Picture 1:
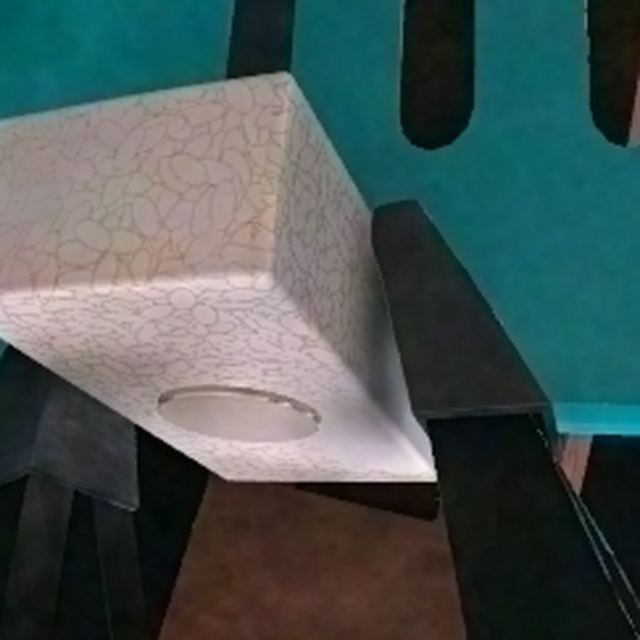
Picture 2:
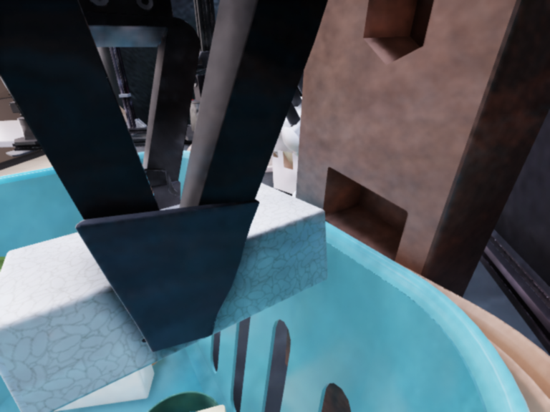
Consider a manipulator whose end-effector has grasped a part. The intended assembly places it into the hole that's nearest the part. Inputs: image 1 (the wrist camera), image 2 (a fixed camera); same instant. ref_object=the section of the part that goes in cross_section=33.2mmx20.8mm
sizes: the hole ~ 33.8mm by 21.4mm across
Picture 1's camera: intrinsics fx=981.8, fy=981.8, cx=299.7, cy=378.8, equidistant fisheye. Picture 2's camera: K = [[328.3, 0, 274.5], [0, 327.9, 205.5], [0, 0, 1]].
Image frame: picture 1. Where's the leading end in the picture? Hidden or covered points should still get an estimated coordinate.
[335, 415]
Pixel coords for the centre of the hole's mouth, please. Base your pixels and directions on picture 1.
[359, 441]
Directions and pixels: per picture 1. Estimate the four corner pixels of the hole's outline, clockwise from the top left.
[289, 367], [467, 401], [435, 522], [254, 479]
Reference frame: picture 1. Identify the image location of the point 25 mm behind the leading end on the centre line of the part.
[276, 355]
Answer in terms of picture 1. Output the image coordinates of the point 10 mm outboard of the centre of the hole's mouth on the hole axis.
[341, 424]
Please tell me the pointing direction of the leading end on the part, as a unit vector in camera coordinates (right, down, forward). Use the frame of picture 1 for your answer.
[0.33, 0.33, 0.88]
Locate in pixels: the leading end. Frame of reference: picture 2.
[291, 225]
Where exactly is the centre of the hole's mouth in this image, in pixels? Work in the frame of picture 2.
[358, 215]
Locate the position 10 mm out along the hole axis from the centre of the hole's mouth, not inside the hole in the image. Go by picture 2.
[334, 224]
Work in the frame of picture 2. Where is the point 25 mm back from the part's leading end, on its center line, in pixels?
[213, 254]
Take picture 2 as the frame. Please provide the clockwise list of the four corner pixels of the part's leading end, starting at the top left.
[260, 181], [326, 209], [329, 280], [267, 237]
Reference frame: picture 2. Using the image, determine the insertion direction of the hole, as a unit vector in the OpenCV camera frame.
[0.85, -0.27, 0.46]
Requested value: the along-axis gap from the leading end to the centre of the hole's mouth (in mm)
23.8
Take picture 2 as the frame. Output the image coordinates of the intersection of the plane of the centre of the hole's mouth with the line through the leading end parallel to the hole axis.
[350, 204]
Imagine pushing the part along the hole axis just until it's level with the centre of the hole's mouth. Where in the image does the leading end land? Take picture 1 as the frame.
[377, 456]
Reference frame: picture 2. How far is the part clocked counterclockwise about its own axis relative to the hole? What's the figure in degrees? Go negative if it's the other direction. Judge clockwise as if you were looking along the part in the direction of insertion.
12
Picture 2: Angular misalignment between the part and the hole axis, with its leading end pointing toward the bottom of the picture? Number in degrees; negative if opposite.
0
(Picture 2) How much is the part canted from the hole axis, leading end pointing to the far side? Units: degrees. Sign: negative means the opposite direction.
0
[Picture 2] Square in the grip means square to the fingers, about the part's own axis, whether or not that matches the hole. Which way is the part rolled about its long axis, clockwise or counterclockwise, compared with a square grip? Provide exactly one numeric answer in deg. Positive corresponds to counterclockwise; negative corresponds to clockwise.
-9
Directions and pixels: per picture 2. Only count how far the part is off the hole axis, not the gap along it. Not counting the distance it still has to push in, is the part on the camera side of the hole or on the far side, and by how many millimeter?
On the far side, 1.6 mm.
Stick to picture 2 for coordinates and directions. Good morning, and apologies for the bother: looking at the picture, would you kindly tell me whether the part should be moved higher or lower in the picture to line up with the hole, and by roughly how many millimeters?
Lower, by 4.1 mm
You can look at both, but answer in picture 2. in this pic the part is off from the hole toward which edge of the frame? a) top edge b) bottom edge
a
